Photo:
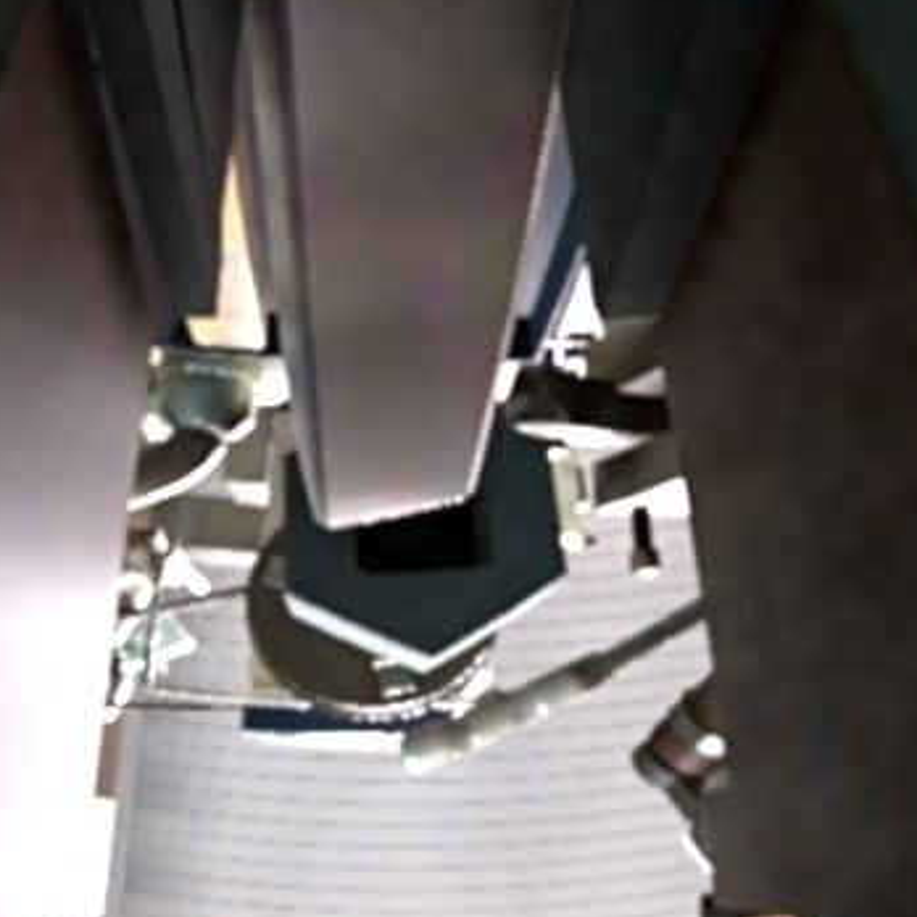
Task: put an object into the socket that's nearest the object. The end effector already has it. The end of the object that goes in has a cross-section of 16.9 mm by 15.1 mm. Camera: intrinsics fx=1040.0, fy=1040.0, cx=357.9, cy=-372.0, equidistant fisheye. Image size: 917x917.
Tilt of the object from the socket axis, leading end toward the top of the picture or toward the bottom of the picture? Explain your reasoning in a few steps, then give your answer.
Leading end at [380, 459]
50 mm back along its center line: [394, 204]
If it were straight, that would be at [394, 276]
The difference has a component of 75.2 px toward the top of the picture
At about 11.86 px/mm, that's 75.2 / 11.86 = 6.3 mm
Its tail end leans asin(6.3 / 50) = 7° that way, so its leading end points toward the bottom of the picture
=> down
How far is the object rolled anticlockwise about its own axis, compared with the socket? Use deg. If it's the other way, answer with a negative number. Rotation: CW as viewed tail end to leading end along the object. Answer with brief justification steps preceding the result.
Across its leading end, its midline runs from [303, 473] to [455, 442]
Matched to the socket, that would run from [301, 460] to [458, 454]
So it's rolled about 11° anticlockwise
=> 11
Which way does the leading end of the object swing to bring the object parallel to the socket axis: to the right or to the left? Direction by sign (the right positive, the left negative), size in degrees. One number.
0
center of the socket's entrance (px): [422, 518]
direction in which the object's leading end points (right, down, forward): [-0.01, 0.93, 0.37]
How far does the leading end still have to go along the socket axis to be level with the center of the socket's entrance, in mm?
Can't tell exactly when looking along the axis: probably 30 to 46 mm. A look from the side would settle it.
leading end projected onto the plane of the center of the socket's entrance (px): [375, 518]
